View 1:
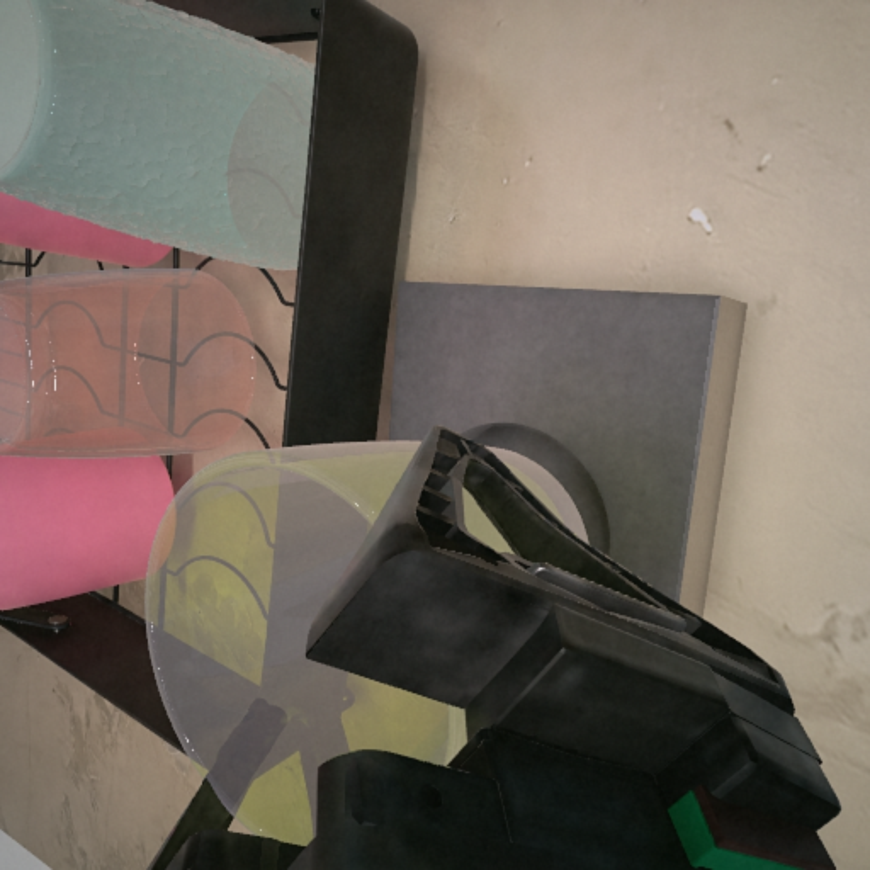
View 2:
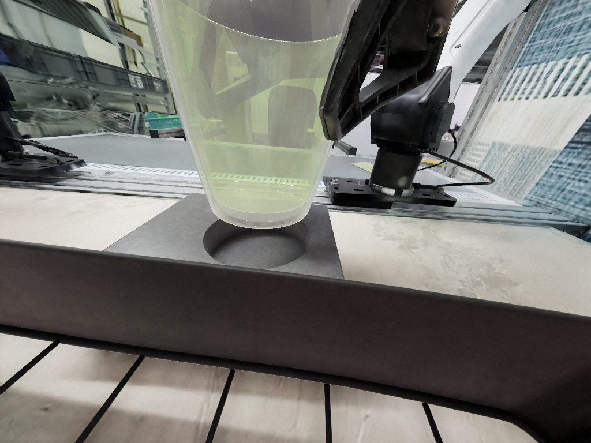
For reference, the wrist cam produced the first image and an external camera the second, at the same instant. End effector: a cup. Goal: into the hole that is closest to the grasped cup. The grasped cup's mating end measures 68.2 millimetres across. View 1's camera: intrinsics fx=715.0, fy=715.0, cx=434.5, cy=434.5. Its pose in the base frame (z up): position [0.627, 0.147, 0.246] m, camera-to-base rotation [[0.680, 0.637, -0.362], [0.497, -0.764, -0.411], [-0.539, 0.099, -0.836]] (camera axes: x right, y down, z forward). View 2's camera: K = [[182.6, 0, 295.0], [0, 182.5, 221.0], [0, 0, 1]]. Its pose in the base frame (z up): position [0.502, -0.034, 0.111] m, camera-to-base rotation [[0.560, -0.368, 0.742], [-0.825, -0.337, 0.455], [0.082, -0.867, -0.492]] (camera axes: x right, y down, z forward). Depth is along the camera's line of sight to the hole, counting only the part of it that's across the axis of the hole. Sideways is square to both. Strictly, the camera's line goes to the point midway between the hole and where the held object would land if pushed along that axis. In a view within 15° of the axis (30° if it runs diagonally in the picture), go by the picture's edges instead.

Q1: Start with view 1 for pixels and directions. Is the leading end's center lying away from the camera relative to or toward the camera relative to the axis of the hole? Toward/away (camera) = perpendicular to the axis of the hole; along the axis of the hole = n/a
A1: Toward
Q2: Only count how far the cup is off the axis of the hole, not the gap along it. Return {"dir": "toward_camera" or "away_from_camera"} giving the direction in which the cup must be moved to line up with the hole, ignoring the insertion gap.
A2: {"dir": "away_from_camera"}
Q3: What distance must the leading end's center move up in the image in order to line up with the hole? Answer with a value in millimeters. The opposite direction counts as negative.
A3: 3.5
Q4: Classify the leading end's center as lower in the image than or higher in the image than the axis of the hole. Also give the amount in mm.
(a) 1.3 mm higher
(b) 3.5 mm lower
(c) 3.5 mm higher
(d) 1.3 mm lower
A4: b
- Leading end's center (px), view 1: (495, 546)
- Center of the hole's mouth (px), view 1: (506, 529)
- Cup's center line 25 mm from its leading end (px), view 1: (452, 569)
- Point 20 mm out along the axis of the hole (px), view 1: (475, 542)
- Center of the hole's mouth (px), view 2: (260, 232)
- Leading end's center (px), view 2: (262, 205)
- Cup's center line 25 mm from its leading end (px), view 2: (262, 166)
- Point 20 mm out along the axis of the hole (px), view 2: (259, 205)
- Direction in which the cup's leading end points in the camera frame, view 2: [-0.11, 0.87, 0.49]
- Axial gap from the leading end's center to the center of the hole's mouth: 17.5 mm
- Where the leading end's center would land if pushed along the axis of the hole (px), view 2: (262, 228)
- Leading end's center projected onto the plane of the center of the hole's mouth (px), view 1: (520, 534)
